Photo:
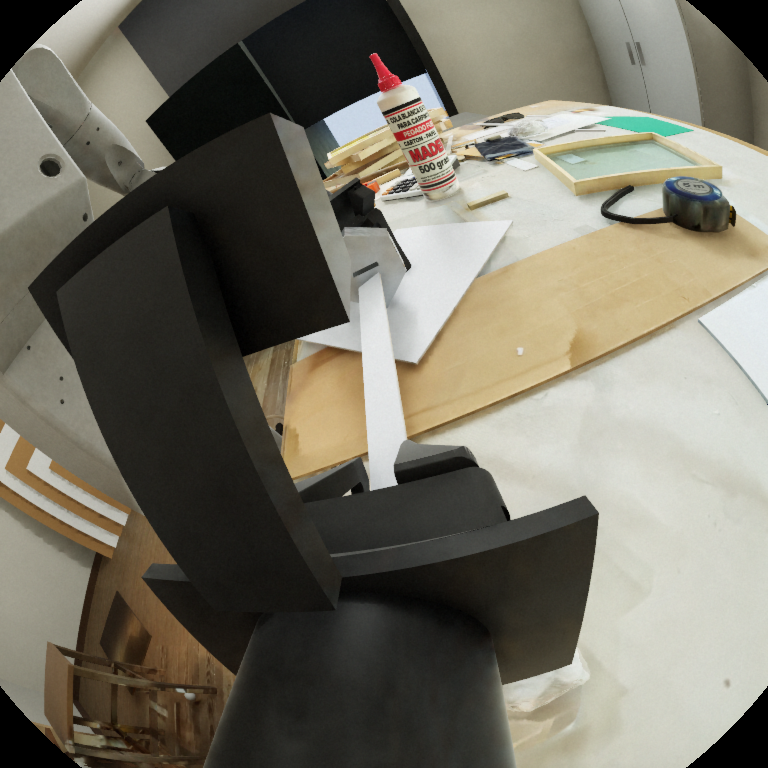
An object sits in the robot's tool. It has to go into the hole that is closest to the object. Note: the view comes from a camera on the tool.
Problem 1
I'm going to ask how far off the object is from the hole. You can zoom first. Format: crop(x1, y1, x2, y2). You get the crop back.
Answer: crop(330, 230, 430, 330)
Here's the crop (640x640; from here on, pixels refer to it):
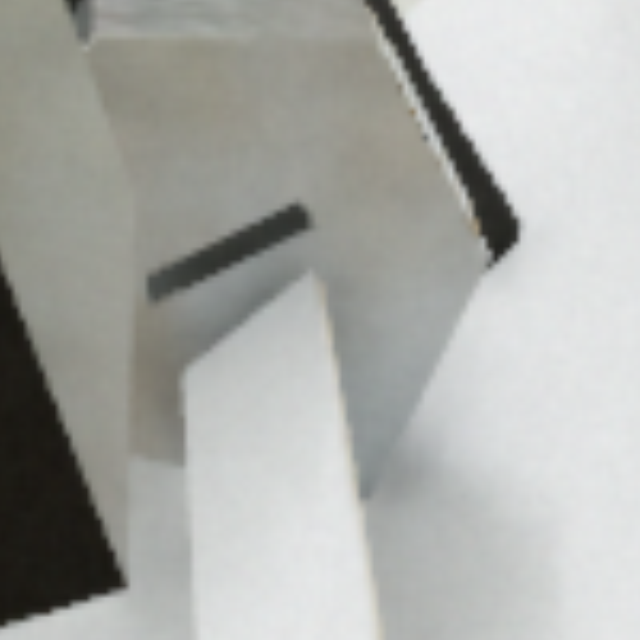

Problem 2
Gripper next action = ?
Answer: Roll the object 15° clockwise, as seen from its tail end. Move the object 2.4 mm left and 10.3 mm toward the camera. Then push it straight in.
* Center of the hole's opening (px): (223, 253)
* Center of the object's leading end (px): (251, 327)
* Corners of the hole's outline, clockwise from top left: (133, 282), (301, 200), (315, 226), (148, 306)
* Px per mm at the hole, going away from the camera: 6.5
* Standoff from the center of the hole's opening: 3.2 mm
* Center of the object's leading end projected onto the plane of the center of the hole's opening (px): (250, 316)
